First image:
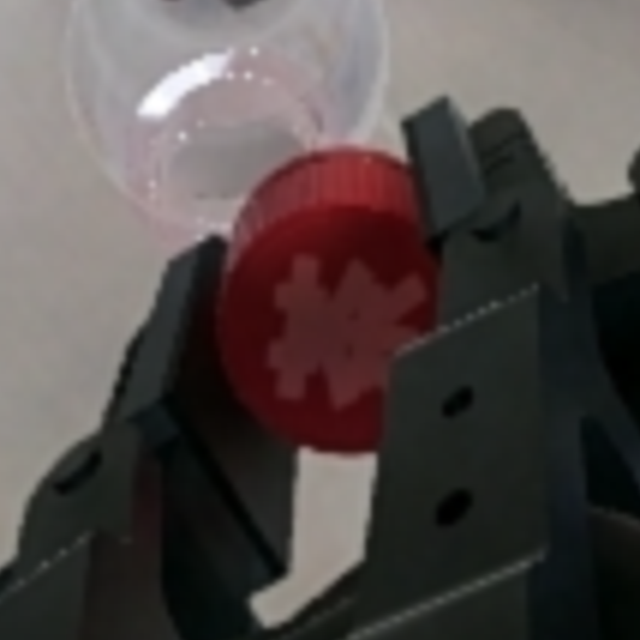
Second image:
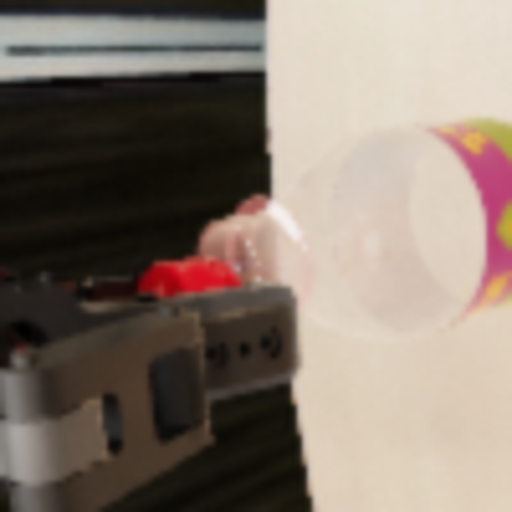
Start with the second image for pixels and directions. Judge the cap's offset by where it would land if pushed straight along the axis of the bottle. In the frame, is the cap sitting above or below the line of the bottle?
Below

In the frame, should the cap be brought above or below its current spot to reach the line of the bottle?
Above

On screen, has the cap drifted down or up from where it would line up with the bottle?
Down

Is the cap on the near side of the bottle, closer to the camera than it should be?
Yes
